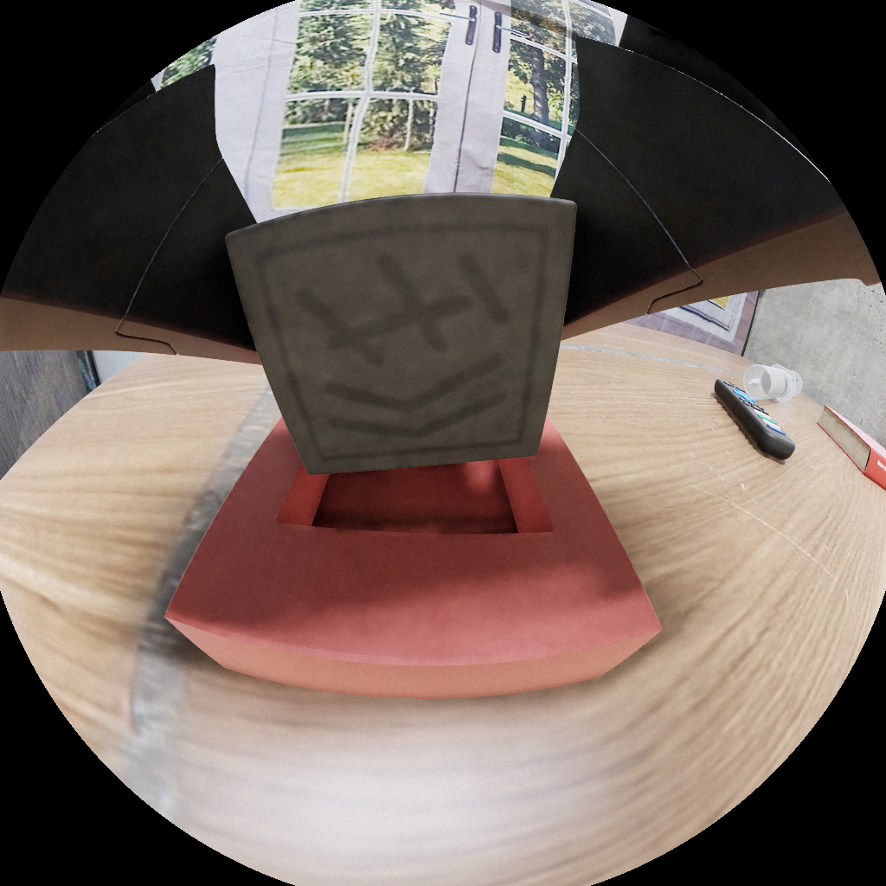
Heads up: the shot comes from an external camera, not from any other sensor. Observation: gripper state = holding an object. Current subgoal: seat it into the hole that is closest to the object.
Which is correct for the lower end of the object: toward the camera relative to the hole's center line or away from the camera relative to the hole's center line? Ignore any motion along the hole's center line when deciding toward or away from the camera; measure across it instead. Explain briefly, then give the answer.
Leading end at (418, 394), hole at (417, 444)
Gap along the axis ≈ 9.3 mm
Pushed straight in, it lands at (416, 423)
Its miss has a component of 21.2 px away from the camera
Scale that way ≈ 1.88 px/mm
Offset = 21.2 / 1.88 = 11.3 mm
Answer: away
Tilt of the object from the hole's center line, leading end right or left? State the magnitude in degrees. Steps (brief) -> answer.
Leading end at (418, 394)
50 mm back along its center line: (401, 206)
If it were straight, that would be at (429, 208)
The difference has a component of 26.2 px left
At about 4.47 px/mm, that's 26.2 / 4.47 = 5.9 mm
Its rear end leans asin(5.9 / 50) = 7° that way, so its leading end points right
Answer: right, 7°
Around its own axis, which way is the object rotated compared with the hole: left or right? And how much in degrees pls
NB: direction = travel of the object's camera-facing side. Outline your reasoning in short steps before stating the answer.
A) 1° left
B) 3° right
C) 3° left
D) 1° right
Across its leading end, its midline runs from (328, 403) to (508, 387)
Matched to the hole, that would run from (329, 400) to (509, 390)
So it's rolled about 3° right
Answer: B
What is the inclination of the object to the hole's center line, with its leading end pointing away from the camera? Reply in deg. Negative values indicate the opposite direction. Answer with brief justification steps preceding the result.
If it were straight, the object would be seen about 65° from end-on
It's seen about 56° from end-on
Its rear end leans 65 - 56 = 9° toward the camera, so its leading end points away from the camera
Answer: 9
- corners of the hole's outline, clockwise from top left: (339, 393), (500, 400), (555, 531), (274, 522)
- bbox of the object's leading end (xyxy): [307, 345, 538, 476]
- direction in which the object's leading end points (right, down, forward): [0.03, 0.73, 0.69]
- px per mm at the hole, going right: 3.8
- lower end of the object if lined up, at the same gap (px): (419, 413)
